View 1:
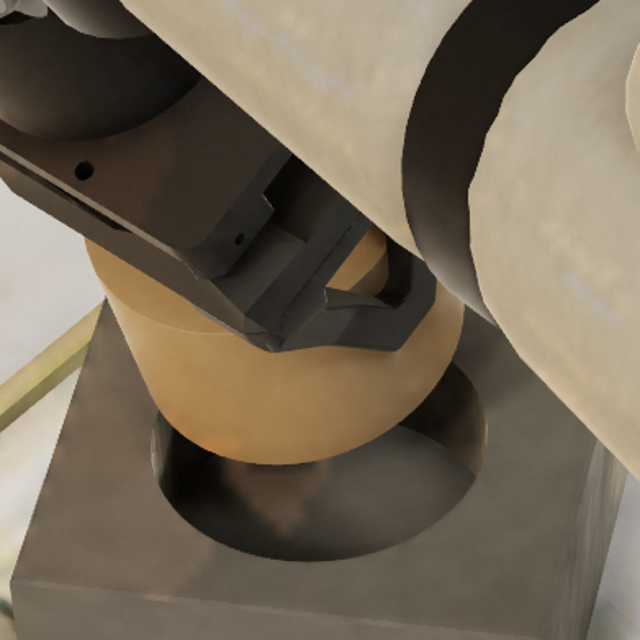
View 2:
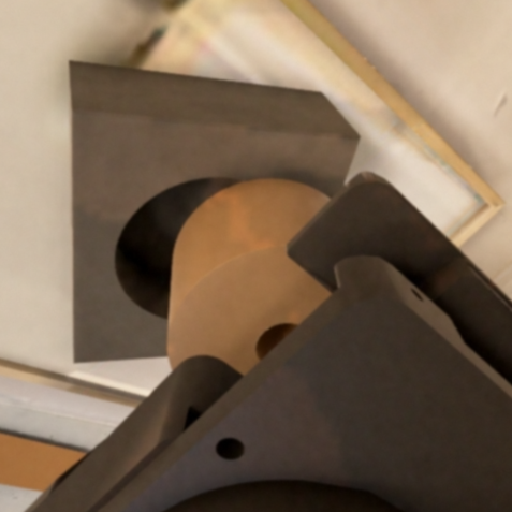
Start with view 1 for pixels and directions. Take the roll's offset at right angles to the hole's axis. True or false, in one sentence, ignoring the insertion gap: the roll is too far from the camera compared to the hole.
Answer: True, it is too far from the camera.
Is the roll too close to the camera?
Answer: No.
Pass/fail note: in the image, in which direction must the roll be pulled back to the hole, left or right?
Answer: Right
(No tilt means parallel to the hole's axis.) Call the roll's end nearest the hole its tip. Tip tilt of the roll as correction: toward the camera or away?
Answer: As correction, the tip should be tilted 9° toward the camera.
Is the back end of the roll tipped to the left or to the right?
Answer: left
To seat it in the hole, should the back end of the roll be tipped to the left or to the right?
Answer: right
